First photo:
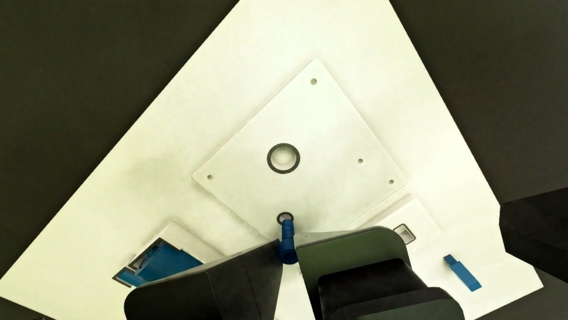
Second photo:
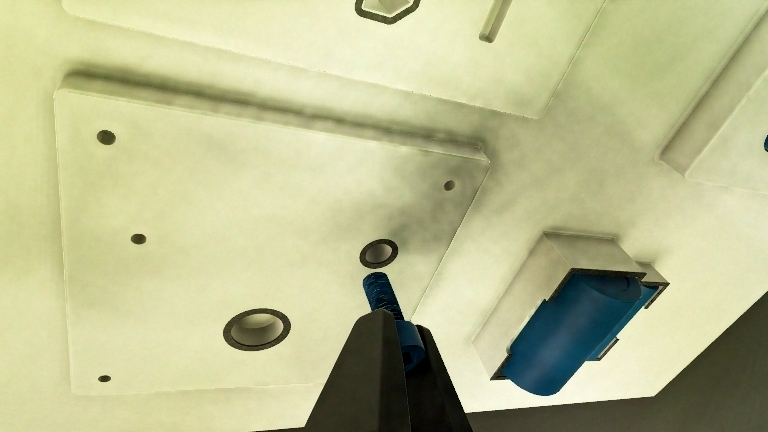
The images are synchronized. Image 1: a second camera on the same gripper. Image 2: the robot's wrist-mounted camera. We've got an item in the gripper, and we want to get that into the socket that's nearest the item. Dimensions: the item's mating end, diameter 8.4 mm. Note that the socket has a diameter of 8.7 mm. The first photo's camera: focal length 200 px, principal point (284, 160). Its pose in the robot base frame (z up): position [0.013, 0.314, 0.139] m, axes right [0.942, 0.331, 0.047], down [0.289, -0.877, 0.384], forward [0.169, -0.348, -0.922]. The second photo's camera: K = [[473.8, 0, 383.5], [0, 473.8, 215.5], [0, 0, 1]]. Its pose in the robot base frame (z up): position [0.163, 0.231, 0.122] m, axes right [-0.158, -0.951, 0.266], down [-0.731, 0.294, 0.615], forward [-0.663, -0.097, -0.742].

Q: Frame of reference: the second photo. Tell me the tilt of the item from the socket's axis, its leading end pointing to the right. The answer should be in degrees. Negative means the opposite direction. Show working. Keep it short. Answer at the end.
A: Leading end at (374, 280)
20 mm back along its center line: (393, 332)
If it were straight, that would be at (393, 332)
The difference has a component of 0.2 px to the right
At about 3.63 px/mm, that's 0.2 / 3.63 = 0.1 mm
Its rear end leans asin(0.1 / 20) = 0° that way
Answer: 0
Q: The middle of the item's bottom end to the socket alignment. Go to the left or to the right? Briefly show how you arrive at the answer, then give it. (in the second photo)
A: Leading end at (374, 280), socket at (379, 254)
Gap along the axis ≈ 9.7 mm
Pushed straight in, it lands at (367, 258)
Its miss has a component of 12.5 px to the left
Scale that way ≈ 3.11 px/mm
Offset = 12.5 / 3.11 = 4.0 mm
Answer: right
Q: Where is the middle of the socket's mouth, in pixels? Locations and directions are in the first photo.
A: (285, 218)
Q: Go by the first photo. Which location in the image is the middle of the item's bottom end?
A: (287, 223)
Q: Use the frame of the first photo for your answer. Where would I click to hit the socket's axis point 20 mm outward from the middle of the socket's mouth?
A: (286, 238)
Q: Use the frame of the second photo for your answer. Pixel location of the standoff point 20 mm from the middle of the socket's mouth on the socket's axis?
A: (396, 300)
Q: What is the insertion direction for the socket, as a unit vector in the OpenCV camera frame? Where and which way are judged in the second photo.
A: [-0.27, -0.62, 0.74]
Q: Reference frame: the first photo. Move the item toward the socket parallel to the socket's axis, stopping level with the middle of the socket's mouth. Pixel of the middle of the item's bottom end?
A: (286, 214)
